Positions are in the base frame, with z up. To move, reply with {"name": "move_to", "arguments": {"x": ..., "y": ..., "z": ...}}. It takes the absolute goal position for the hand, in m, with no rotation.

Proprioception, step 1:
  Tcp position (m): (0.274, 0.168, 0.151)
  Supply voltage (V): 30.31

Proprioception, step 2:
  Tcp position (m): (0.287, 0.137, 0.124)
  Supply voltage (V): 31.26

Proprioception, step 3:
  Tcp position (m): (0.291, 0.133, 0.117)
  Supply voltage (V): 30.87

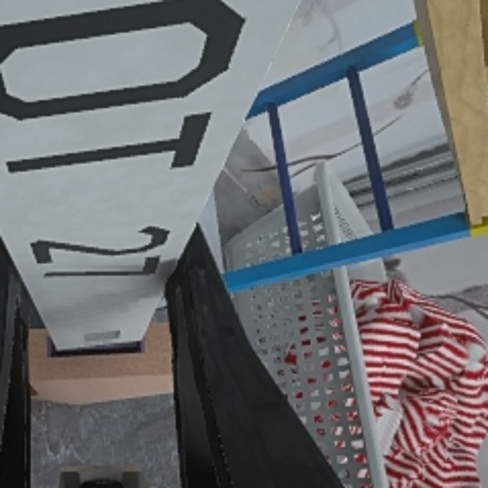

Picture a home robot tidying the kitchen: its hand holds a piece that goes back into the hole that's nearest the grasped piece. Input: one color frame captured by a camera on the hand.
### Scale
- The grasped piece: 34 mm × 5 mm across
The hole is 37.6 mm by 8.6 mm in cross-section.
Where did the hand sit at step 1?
(0.274, 0.168, 0.151)
